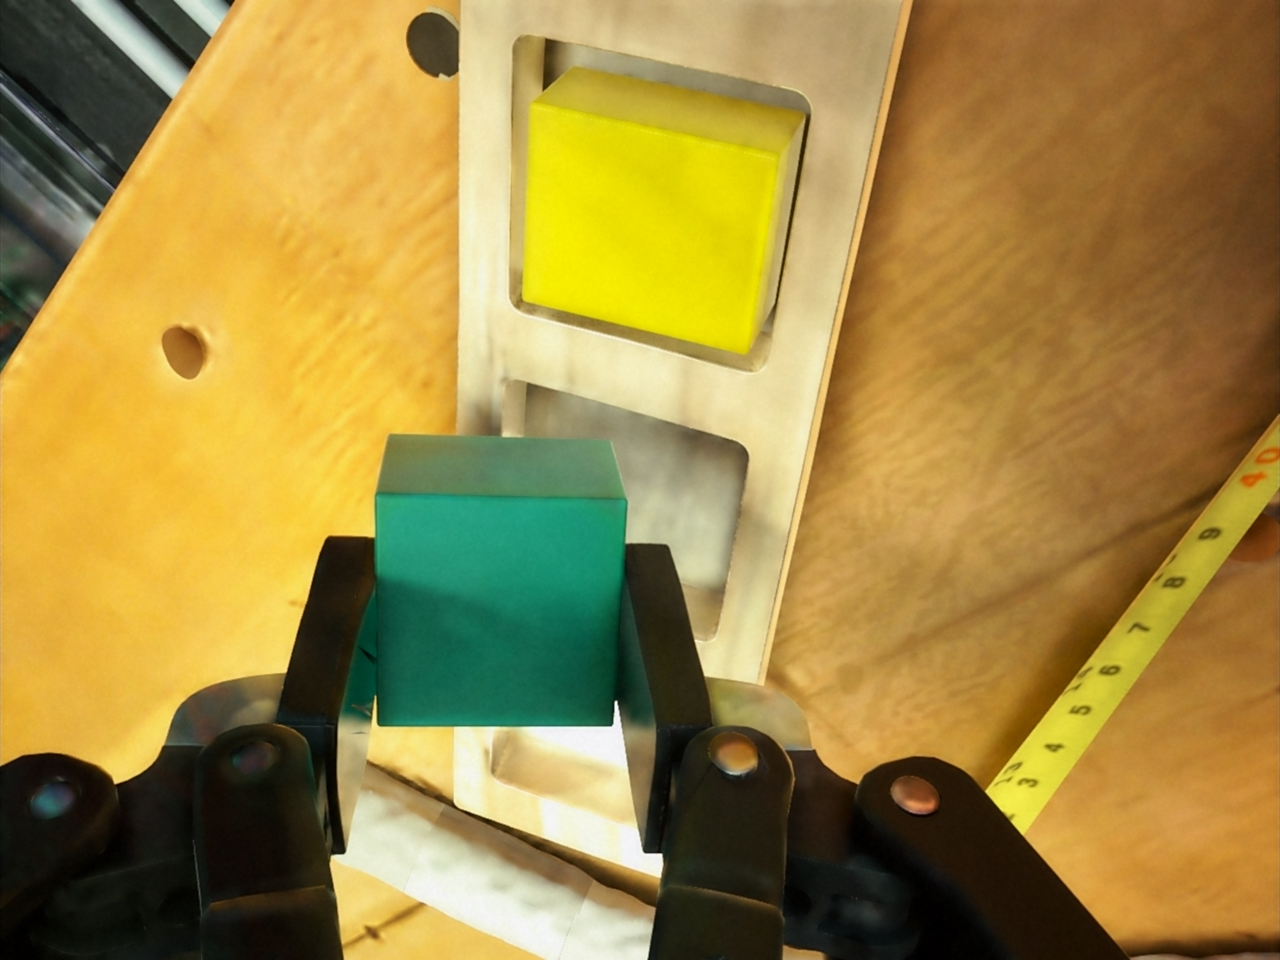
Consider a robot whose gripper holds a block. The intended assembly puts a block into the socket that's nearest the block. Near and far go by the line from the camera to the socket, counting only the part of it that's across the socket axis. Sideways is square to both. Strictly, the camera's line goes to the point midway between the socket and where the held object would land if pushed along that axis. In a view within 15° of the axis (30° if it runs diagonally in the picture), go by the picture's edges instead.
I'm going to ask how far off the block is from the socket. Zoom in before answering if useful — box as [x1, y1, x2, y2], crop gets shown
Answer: [280, 80, 1070, 870]
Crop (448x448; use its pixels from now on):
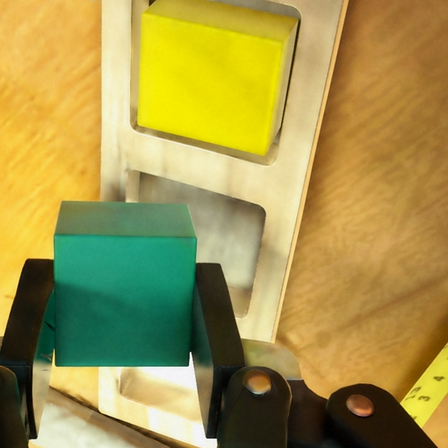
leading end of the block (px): (123, 263)
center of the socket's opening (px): (189, 247)
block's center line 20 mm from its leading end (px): (124, 297)
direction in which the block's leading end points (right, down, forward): [-0.11, -0.36, 0.93]
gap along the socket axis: 13 mm
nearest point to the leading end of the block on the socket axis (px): (171, 276)
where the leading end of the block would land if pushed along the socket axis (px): (143, 234)

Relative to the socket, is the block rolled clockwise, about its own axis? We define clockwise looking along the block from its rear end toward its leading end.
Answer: no

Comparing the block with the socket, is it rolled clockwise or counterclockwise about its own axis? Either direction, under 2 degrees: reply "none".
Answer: counterclockwise

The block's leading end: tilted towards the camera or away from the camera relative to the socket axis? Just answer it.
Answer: away

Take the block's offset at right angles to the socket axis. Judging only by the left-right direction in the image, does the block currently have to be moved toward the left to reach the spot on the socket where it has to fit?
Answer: No
